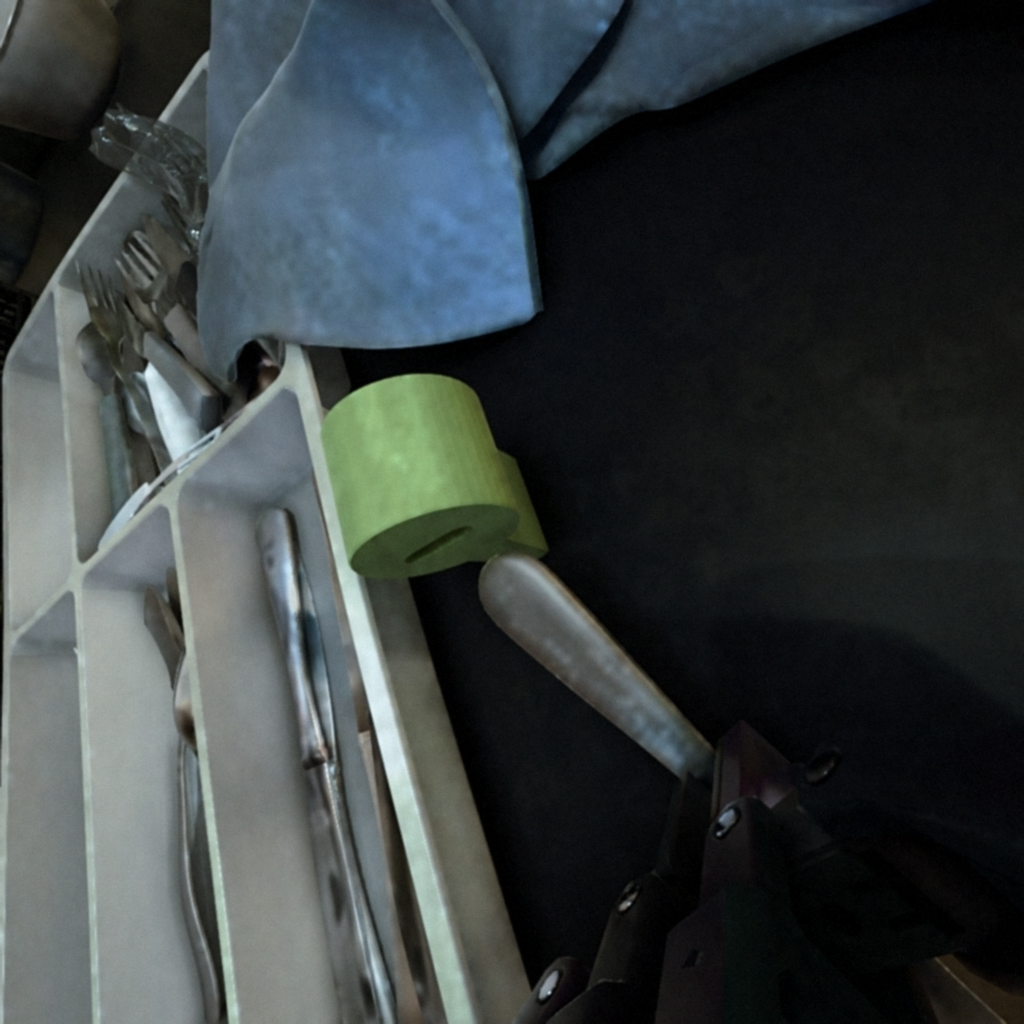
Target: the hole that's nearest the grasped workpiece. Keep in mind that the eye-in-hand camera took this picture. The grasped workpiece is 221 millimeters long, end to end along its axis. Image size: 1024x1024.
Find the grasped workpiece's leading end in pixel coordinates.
(486, 563)
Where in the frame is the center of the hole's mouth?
(438, 545)
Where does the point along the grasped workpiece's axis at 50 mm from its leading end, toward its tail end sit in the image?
(634, 704)
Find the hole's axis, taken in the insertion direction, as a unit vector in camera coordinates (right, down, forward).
[-0.31, -0.88, 0.35]
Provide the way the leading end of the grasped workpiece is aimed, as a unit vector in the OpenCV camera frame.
[-0.71, -0.65, 0.27]
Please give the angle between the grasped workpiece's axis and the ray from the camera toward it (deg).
76.3°
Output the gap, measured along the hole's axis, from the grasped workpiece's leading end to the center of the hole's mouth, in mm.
8.2 mm
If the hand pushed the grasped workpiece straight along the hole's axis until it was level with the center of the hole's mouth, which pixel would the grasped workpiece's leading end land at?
(477, 534)
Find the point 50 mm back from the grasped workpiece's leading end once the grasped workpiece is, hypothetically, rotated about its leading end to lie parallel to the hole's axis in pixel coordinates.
(550, 762)
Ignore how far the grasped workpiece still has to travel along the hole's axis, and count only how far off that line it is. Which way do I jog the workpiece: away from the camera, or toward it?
toward
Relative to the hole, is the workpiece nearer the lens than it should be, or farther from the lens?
Farther
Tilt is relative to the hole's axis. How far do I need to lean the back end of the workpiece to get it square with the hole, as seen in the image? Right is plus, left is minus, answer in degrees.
-27.4°
